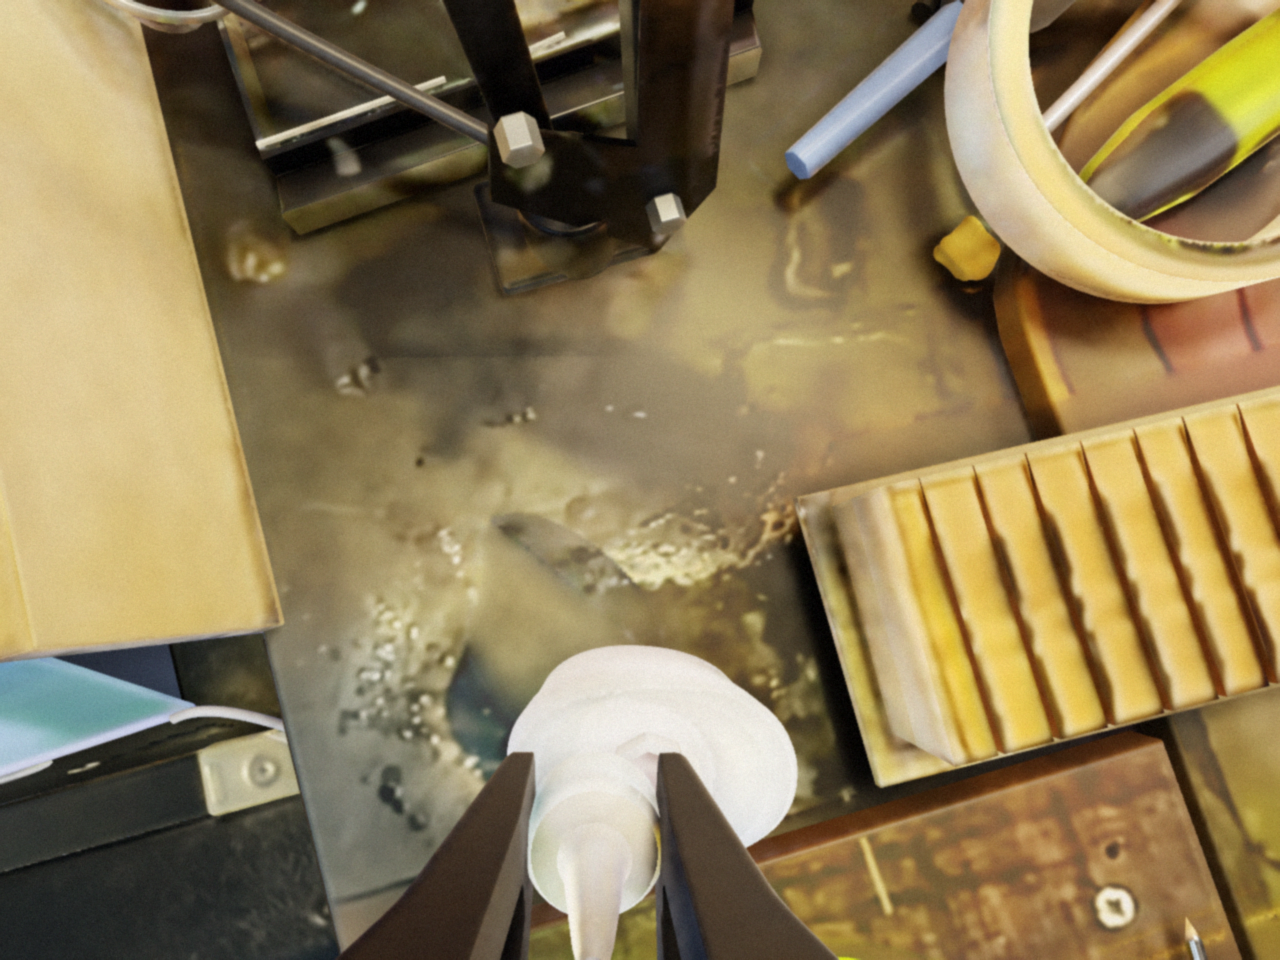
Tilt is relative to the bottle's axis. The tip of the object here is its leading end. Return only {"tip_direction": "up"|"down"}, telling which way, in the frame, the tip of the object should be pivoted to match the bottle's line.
{"tip_direction": "down"}
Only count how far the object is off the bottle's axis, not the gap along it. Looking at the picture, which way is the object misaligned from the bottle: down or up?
Down
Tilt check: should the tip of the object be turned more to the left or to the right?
right
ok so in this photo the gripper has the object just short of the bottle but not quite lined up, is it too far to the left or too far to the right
too far to the left
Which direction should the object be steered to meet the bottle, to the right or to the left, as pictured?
It should be steered to the right.
